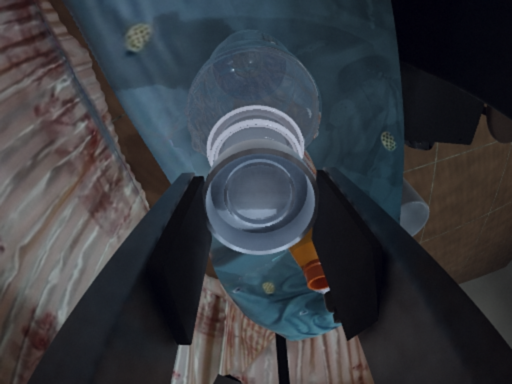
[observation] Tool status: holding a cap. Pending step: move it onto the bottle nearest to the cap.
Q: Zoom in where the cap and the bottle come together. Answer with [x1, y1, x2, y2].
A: [160, 70, 350, 260]
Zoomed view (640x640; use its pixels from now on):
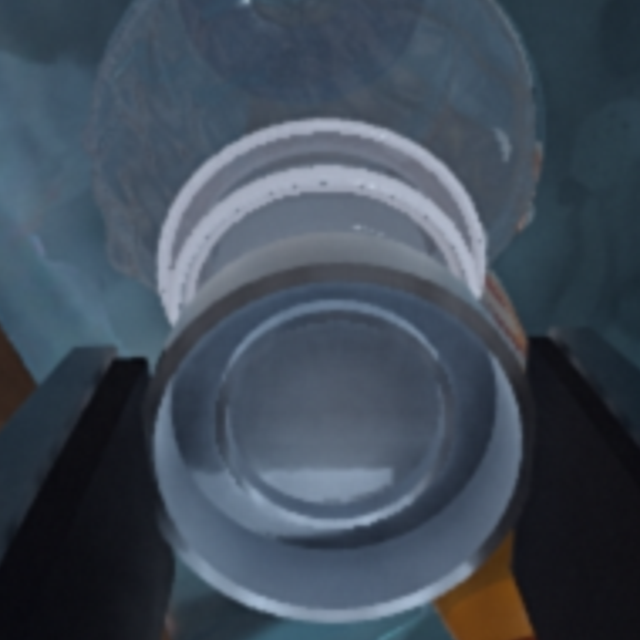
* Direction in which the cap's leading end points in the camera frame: [-0.03, -0.41, 0.91]
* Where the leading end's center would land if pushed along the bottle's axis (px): (329, 345)
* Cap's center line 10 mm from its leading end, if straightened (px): (339, 474)
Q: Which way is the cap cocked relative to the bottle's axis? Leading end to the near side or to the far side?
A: Far side
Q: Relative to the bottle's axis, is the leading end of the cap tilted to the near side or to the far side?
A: Far side
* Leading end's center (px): (333, 403)
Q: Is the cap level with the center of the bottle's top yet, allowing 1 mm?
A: No
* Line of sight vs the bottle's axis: 34 degrees
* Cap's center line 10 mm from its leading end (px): (338, 450)
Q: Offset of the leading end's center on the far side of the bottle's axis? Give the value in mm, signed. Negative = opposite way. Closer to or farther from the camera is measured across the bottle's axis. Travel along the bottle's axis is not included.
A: -0.1
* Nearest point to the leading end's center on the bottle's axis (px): (331, 404)
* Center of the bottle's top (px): (327, 346)
